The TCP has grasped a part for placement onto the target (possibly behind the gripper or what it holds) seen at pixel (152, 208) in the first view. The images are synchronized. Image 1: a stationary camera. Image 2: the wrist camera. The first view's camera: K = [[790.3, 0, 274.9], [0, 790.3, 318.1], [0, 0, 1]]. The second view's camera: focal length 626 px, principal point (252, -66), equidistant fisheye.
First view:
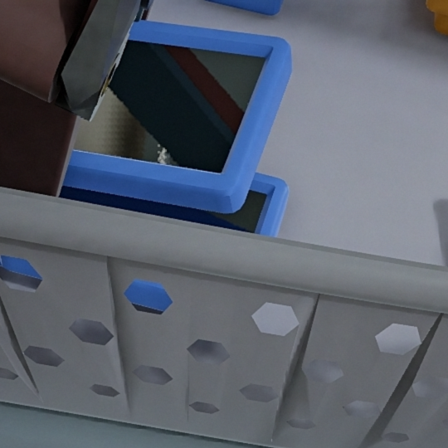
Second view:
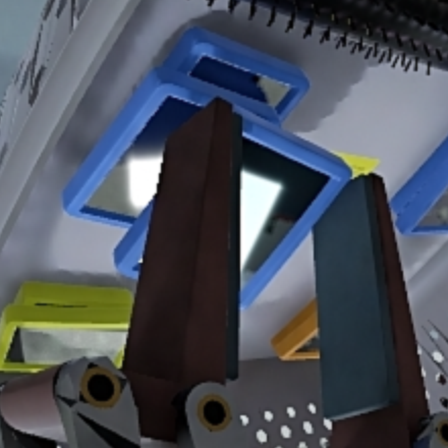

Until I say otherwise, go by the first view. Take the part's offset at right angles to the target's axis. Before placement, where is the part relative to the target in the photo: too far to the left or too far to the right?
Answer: It's too far to the left.
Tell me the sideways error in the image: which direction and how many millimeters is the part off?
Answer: Left, 1.7 mm
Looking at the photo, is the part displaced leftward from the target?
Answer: Yes
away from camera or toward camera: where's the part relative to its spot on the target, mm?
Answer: away from camera, 10.6 mm
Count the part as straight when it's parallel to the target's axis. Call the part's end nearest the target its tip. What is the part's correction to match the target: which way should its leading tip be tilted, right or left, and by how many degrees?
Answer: Left, 13.4 degrees
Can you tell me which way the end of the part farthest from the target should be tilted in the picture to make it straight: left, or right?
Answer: Right
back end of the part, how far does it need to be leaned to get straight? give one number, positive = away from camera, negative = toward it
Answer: +8.6°
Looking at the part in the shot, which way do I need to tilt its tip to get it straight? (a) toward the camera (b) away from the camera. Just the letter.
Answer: a
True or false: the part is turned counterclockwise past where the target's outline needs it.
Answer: False
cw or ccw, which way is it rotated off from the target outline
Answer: cw
